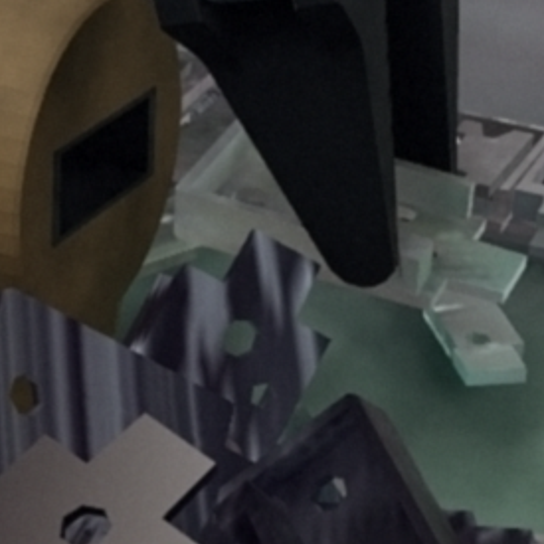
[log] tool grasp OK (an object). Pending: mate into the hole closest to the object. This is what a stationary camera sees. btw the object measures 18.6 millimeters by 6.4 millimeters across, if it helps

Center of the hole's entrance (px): x=105, y=164
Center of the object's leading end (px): x=206, y=173
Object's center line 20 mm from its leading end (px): x=370, y=220
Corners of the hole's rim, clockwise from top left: x=60, y=154, x=149, y=96, x=147, y=173, x=59, y=236
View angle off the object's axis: 71 degrees
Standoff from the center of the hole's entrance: 14 mm
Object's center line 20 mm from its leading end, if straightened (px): x=371, y=210
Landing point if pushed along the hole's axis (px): x=94, y=148
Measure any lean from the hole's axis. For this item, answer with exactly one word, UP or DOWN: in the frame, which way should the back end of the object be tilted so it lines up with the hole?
UP
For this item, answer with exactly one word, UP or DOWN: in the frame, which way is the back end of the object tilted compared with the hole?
DOWN
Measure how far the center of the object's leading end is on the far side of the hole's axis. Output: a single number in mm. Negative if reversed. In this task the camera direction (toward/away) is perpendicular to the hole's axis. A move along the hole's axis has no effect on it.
-4
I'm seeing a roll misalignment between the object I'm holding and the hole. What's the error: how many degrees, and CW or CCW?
10° CCW
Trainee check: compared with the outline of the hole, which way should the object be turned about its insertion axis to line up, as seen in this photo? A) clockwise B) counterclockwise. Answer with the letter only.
A
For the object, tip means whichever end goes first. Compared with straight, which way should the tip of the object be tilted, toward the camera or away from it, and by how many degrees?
Away from the camera, 2°
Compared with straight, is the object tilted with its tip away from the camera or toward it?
It's tilted with its tip toward the camera.
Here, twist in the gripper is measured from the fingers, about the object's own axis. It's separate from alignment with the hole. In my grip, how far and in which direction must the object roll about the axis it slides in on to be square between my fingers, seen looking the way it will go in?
10° clockwise
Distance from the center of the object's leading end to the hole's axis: 4 mm
